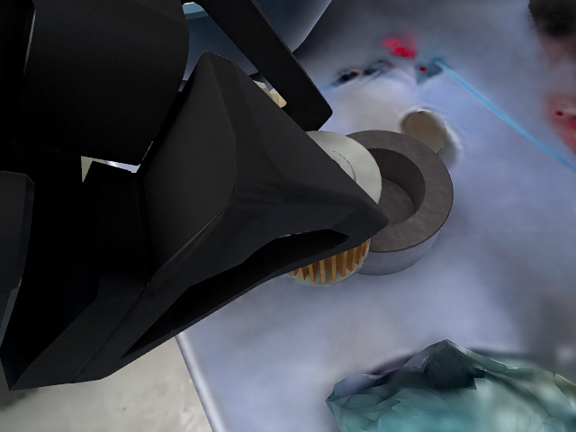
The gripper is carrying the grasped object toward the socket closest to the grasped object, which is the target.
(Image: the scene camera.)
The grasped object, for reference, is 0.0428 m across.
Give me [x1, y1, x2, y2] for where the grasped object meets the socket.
[130, 82, 480, 432]
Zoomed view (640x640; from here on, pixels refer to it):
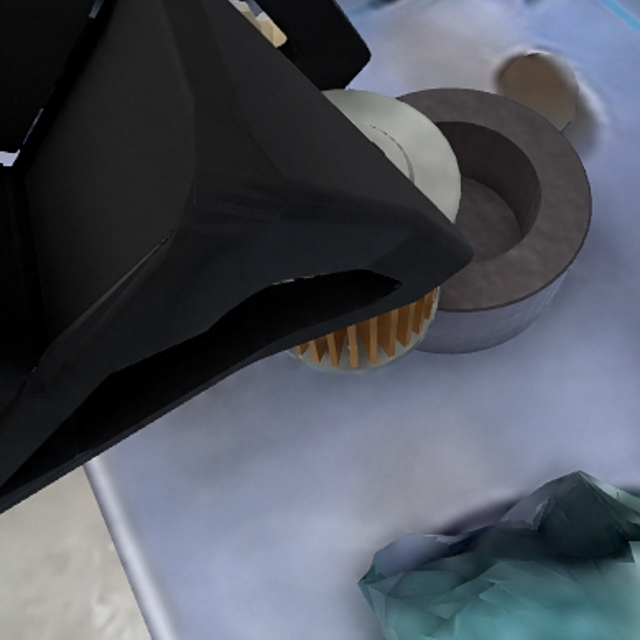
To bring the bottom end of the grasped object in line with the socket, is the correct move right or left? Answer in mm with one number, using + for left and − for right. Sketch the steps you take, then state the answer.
Lower end at (347, 289), socket at (452, 188)
Gap along the axis ≈ 2.2 mm
Pushed straight in, it lands at (348, 292)
Its miss has a component of 95.5 px left
Scale that way ≈ 4.01 px/mm
Offset = 95.5 / 4.01 = 23.8 mm
So: -23.8
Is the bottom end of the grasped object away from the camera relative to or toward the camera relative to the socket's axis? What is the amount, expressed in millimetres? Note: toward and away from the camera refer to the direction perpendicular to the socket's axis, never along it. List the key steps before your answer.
Lower end at (347, 289), socket at (452, 188)
Gap along the axis ≈ 2.2 mm
Pushed straight in, it lands at (348, 292)
Its miss has a component of 112.0 px toward the camera
Scale that way ≈ 3.48 px/mm
Offset = 112.0 / 3.48 = 32.2 mm
So: Toward, 32.2 mm
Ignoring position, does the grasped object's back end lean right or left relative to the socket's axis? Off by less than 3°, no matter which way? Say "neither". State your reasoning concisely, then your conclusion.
Lower end at (347, 289)
10 mm back along its center line: (346, 271)
If it were straight, that would be at (346, 271)
The difference has a component of 0.2 px left
At about 4.37 px/mm, that's 0.2 / 4.37 = 0.0 mm
Its back end leans asin(0.0 / 10) = 0° that way
So: neither
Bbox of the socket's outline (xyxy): [367, 121, 540, 264]
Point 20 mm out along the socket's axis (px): (461, 142)
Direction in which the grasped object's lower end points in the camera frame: [0.11, 0.46, 0.88]
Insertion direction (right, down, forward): [0.11, 0.47, 0.88]
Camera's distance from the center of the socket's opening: 18.0 cm
